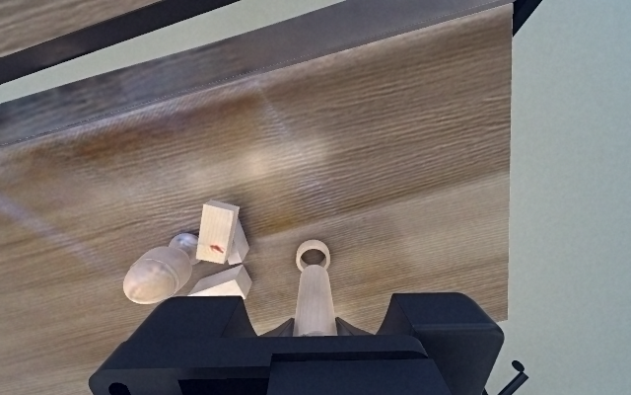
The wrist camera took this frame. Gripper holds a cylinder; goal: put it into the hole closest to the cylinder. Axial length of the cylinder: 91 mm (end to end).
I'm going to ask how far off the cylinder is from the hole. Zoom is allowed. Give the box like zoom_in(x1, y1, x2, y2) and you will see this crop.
zoom_in(210, 195, 410, 395)
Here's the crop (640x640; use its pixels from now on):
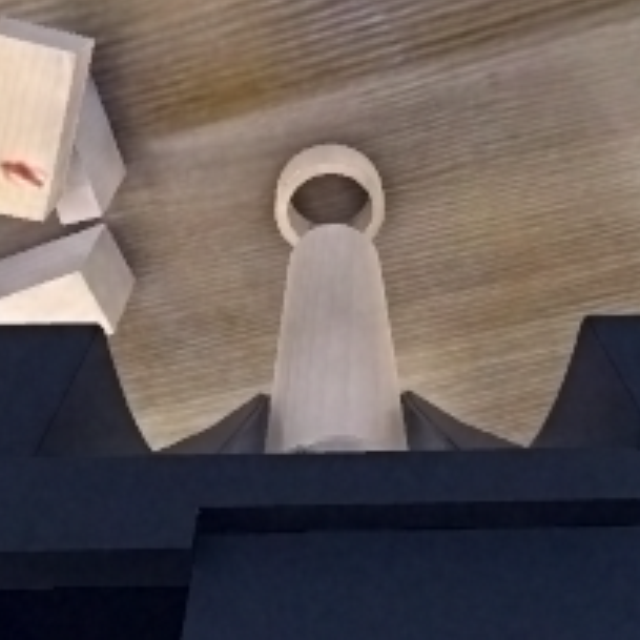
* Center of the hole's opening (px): [330, 211]
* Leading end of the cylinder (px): [334, 267]
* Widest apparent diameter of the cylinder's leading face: 91 px
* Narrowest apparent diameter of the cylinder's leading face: 87 px
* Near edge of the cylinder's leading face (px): [332, 223]
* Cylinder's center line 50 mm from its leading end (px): [335, 367]
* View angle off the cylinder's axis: 28°
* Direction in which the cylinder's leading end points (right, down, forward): [-0.01, -0.10, 1.00]
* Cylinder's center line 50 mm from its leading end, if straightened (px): [340, 397]
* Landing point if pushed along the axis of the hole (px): [331, 211]

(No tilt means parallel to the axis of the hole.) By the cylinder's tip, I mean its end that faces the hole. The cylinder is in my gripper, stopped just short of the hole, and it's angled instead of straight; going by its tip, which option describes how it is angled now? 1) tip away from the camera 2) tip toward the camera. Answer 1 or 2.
1
